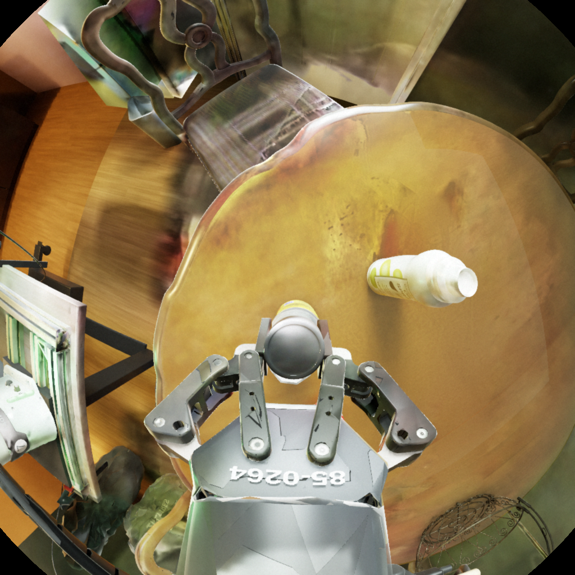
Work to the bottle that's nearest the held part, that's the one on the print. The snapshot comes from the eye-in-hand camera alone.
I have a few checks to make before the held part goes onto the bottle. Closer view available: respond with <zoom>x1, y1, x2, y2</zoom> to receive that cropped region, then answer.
<zoom>210, 270, 370, 430</zoom>
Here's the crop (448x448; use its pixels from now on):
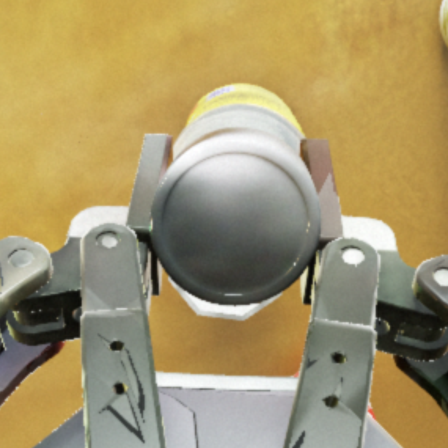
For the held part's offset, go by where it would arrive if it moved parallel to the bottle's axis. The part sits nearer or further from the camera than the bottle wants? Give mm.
Nearer, 18.9 mm.
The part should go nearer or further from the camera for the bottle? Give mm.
Further, 18.9 mm.
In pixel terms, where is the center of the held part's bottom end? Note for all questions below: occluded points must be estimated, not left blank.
(237, 203)
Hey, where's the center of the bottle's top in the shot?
(227, 266)
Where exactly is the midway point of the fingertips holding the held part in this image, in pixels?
(237, 165)
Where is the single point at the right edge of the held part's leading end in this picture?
(315, 208)
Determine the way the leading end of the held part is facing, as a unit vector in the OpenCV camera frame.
[0.05, -0.05, 1.00]
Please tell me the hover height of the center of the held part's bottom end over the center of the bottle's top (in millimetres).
9.8 mm
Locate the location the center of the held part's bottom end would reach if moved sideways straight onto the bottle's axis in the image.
(226, 280)
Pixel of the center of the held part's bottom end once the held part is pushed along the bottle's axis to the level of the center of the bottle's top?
(237, 192)
